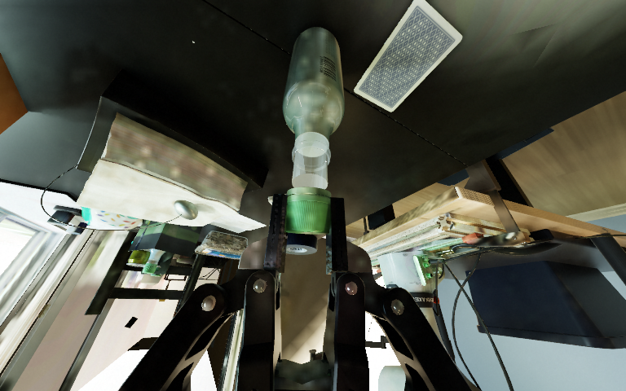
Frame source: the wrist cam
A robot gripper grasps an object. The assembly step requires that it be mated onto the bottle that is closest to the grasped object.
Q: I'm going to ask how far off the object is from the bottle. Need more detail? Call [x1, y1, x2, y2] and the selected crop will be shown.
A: [260, 140, 360, 240]
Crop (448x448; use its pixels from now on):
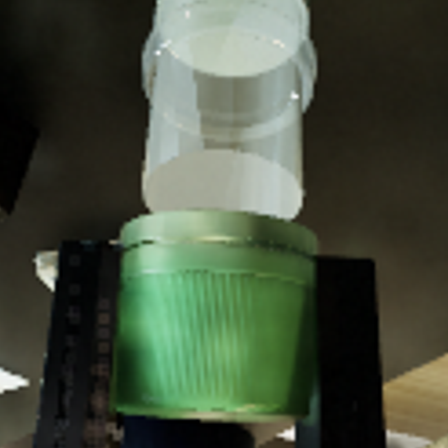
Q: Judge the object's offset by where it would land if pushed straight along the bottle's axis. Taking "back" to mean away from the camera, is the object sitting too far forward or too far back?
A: too far back
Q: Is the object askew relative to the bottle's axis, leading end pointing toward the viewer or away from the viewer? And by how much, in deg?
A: 16 deg toward
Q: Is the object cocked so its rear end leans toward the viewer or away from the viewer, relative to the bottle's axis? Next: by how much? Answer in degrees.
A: 16 deg away
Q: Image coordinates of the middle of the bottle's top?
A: [223, 198]
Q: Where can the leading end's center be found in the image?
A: [219, 236]
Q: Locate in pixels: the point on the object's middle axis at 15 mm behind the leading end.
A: [214, 353]
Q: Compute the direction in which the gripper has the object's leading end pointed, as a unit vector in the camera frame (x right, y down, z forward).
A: [0.04, -0.97, 0.25]
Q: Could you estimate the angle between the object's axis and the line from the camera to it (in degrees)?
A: 75
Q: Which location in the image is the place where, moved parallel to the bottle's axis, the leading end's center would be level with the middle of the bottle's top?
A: [221, 204]
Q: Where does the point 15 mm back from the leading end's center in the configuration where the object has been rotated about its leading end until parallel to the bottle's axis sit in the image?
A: [214, 344]
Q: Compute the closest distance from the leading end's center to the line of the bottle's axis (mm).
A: 1.3
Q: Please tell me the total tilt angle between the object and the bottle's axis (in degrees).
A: 16
